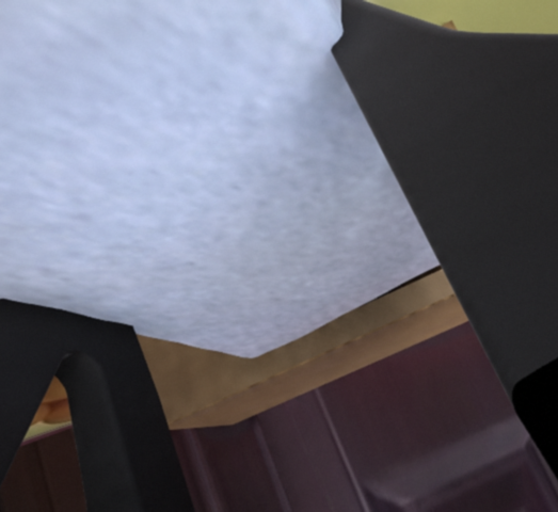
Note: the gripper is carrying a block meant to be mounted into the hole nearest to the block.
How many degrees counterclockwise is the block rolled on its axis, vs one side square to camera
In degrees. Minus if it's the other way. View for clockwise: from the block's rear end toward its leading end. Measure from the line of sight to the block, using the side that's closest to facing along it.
-35
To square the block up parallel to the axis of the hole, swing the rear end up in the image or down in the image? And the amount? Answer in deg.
down, 3°
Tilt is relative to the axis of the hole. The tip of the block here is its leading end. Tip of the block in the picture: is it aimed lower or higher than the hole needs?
lower
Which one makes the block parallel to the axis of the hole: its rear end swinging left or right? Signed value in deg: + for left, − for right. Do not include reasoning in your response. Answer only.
-6
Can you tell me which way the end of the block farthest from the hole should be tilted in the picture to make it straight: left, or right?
Right
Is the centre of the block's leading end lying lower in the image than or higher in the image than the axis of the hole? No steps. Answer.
lower
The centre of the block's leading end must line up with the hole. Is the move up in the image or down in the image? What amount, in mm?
up, 5.5 mm
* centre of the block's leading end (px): [353, 266]
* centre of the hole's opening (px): [371, 255]
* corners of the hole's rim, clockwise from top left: [250, 269], [468, 160], [508, 238], [277, 345]
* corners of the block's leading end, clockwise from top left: [230, 287], [459, 163], [499, 241], [253, 363]
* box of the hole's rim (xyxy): [250, 160, 508, 345]
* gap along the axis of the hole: 16.0 mm
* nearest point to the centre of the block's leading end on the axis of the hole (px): [349, 237]
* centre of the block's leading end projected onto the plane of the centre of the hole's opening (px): [374, 281]
